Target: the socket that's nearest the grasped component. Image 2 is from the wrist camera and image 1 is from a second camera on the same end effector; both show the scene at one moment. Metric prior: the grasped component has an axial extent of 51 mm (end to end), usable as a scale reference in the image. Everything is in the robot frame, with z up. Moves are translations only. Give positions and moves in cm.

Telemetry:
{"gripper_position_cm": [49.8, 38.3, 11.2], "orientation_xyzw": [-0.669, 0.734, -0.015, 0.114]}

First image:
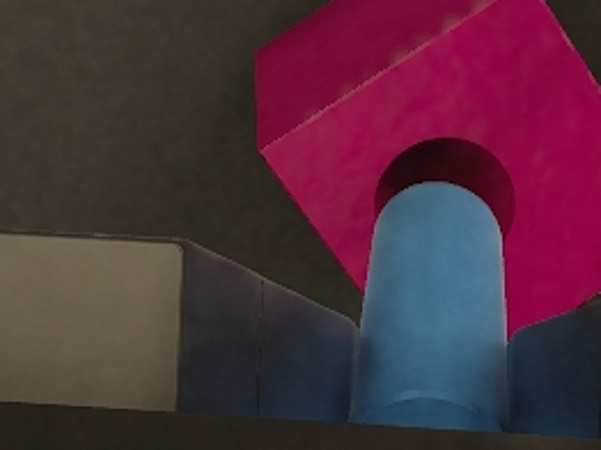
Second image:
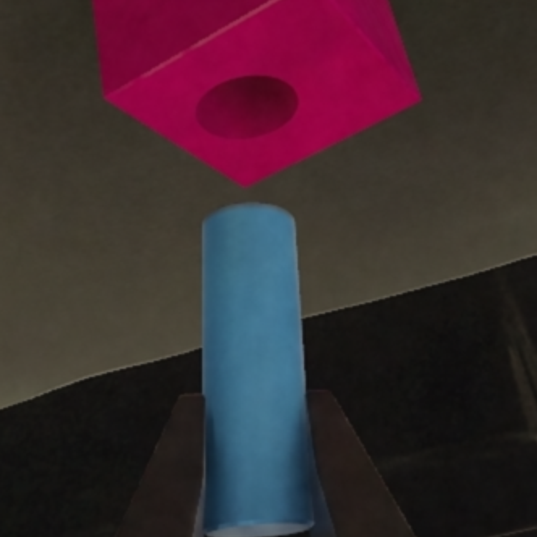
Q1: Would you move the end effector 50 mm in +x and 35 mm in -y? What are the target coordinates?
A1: [54.8, 34.8, 11.2]
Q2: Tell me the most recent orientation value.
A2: [-0.669, 0.734, -0.015, 0.114]
